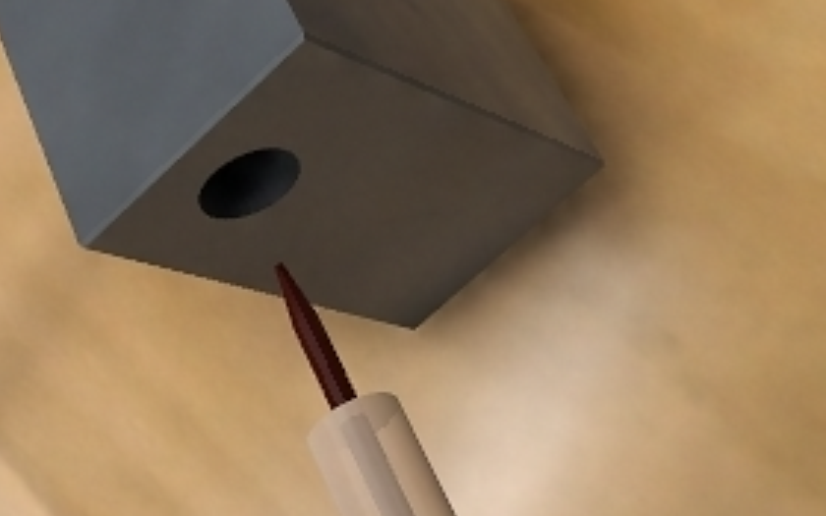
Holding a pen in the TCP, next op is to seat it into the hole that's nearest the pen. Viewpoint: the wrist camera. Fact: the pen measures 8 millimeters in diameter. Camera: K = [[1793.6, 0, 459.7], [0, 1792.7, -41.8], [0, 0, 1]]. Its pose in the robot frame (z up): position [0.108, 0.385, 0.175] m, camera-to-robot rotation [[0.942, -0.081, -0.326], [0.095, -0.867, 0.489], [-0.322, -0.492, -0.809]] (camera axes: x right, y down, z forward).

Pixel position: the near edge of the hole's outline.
[237, 156]
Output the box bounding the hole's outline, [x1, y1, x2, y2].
[198, 148, 300, 219]
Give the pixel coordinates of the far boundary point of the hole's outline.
[261, 210]
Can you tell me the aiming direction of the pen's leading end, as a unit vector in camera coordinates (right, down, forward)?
[-0.43, -0.69, 0.58]
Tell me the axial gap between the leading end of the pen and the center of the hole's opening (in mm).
9.7 mm
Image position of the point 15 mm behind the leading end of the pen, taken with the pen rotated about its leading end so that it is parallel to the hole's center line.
[346, 413]
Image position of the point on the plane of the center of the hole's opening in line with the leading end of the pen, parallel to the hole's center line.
[239, 179]
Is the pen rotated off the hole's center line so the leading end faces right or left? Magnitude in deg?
left, 1 deg
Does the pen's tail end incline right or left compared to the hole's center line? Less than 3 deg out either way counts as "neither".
neither
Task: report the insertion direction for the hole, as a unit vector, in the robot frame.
[-0.53, 0.85, 0.00]
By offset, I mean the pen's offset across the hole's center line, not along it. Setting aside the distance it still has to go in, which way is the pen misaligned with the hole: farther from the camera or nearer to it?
Nearer
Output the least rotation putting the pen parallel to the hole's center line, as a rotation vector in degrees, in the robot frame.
[0, 0, -1]
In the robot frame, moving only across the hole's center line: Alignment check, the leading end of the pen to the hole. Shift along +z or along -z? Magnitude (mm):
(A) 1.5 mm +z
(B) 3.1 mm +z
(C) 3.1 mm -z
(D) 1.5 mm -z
D
